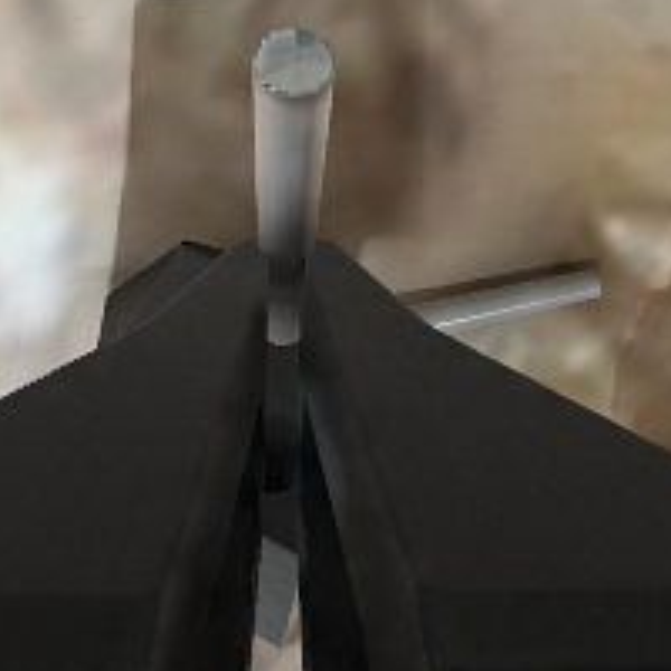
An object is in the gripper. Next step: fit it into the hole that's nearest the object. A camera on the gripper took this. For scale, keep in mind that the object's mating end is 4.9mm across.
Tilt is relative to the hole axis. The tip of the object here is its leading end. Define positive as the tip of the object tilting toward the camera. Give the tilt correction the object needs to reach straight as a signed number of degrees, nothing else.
4

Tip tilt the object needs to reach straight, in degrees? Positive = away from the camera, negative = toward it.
-4°

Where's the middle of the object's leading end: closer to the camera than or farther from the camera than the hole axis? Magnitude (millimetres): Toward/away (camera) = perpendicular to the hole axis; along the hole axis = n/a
Farther, 3.9 mm

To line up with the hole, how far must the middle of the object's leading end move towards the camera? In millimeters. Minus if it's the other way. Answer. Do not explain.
3.9
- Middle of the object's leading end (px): (283, 323)
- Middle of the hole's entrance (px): (269, 452)
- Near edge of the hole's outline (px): (262, 492)
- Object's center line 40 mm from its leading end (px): (292, 90)
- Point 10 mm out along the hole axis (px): (277, 410)
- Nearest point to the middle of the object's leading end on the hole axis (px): (286, 362)
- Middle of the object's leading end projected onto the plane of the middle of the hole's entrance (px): (266, 415)
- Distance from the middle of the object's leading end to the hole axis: 4.1 mm
